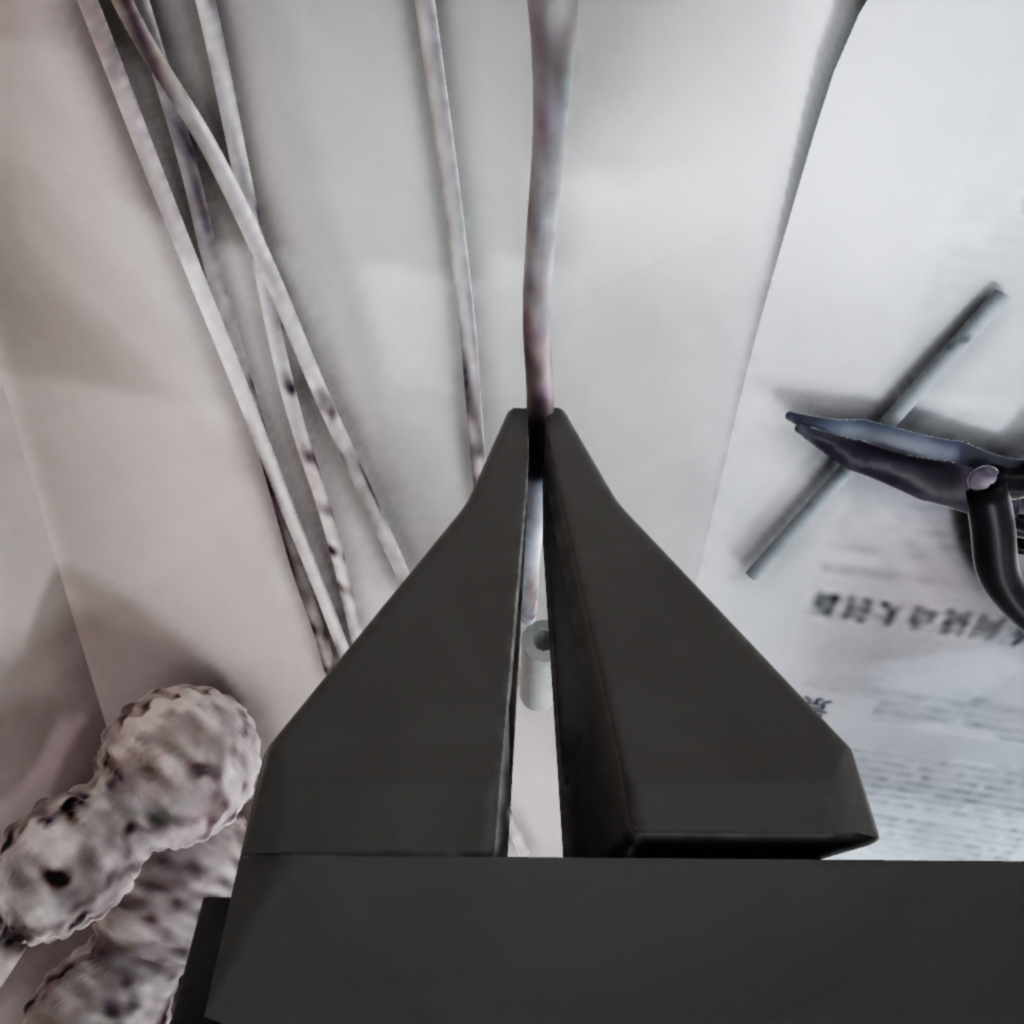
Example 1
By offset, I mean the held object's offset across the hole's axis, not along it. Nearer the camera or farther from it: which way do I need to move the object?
Nearer the camera.

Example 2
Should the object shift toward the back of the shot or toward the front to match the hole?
Toward the front

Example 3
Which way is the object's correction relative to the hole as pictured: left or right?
Right
